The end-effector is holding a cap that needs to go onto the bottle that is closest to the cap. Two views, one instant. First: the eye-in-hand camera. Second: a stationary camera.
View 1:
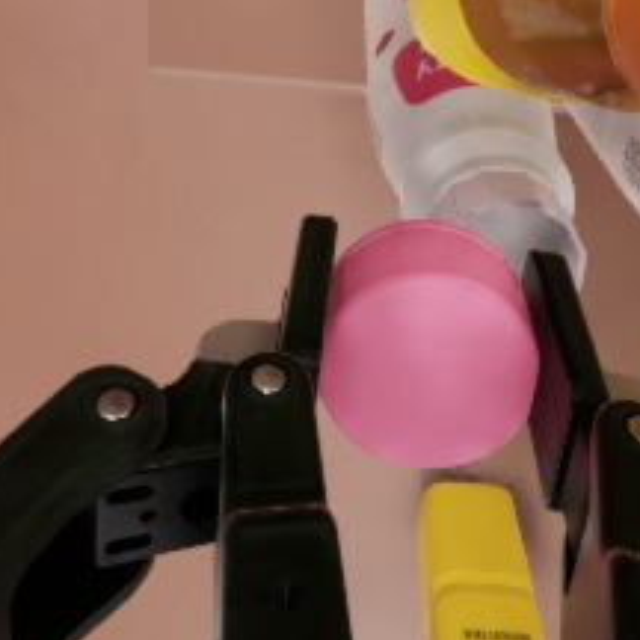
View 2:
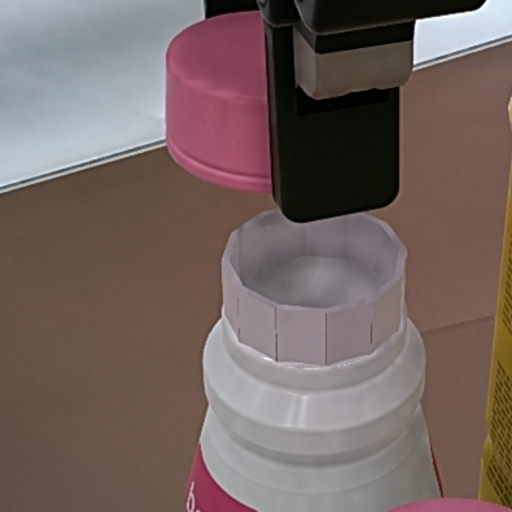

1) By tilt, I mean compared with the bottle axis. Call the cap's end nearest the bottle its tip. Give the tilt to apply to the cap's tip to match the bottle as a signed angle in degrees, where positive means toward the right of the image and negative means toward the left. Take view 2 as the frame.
+2.2°

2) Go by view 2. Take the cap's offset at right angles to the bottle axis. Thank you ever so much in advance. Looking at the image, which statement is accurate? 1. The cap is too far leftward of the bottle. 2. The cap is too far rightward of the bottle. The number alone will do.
1

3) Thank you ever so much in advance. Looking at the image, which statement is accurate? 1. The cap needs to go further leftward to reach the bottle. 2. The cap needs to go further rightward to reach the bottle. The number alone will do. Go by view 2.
2

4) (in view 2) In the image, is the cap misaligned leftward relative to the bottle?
Yes

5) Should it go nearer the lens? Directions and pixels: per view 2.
Yes

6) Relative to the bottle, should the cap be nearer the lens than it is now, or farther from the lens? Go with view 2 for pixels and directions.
Nearer

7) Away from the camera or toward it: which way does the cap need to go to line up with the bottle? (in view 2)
toward

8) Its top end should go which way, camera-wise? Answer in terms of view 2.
Toward the camera.

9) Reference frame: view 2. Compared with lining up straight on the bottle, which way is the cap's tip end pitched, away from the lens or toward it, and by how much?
Toward the lens, 3.8°

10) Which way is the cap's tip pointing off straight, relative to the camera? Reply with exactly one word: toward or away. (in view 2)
toward
